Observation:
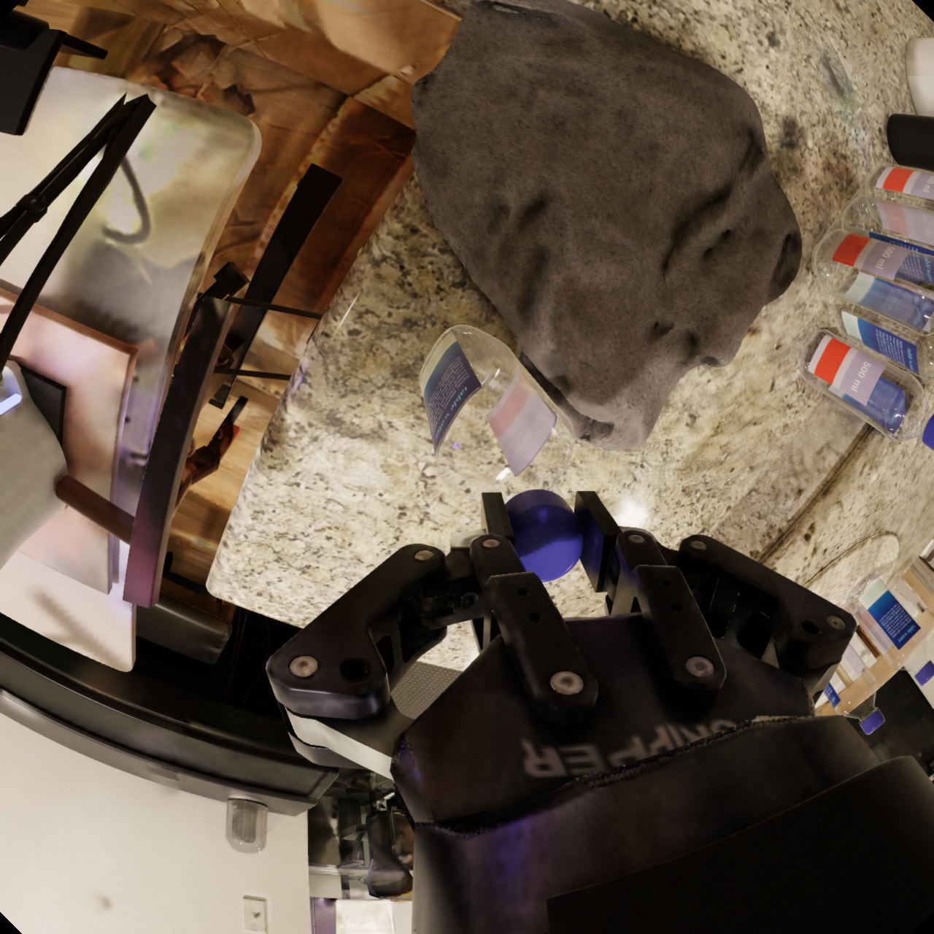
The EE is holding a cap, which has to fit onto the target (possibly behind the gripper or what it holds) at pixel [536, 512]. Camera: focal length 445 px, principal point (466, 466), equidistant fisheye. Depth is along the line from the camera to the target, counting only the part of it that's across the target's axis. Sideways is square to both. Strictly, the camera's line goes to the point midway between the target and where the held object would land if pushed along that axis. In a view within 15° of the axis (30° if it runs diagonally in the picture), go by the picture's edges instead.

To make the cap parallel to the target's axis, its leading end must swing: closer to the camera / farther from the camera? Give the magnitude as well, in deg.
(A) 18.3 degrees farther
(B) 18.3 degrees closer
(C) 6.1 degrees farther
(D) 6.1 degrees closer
B
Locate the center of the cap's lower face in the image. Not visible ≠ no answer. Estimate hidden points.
(535, 526)
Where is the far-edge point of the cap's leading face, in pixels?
(549, 558)
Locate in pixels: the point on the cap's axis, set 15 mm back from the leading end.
(542, 543)
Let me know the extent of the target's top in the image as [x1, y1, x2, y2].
[506, 486, 566, 536]
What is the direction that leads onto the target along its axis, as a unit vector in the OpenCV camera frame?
[-0.16, -0.53, 0.83]
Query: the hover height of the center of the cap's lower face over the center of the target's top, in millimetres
7.6
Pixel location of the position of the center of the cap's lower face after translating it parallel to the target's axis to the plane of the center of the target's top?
(529, 514)
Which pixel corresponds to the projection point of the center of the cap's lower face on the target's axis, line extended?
(542, 523)
